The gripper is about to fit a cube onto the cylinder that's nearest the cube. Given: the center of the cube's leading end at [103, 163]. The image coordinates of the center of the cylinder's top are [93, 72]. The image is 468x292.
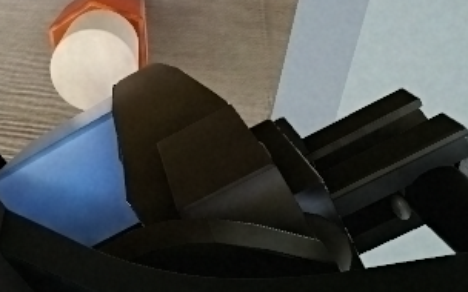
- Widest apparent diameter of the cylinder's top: 88 px
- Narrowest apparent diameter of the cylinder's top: 82 px
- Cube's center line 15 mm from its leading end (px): [95, 184]
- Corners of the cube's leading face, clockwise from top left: [26, 143], [126, 86], [183, 184], [81, 237]
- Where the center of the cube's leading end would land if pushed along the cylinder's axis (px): [113, 102]
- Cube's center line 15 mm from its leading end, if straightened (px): [97, 201]

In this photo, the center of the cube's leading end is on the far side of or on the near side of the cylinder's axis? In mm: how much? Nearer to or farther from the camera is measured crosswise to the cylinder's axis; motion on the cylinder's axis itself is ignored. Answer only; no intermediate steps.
9 mm to the far side

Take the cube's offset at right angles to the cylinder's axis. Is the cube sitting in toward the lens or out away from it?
out

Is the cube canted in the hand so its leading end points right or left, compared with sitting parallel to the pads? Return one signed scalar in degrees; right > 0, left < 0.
0.1

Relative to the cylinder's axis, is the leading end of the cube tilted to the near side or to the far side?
Far side

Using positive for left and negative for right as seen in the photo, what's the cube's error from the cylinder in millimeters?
-9 mm

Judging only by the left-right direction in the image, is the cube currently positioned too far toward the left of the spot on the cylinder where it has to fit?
No
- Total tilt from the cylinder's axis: 14.8°
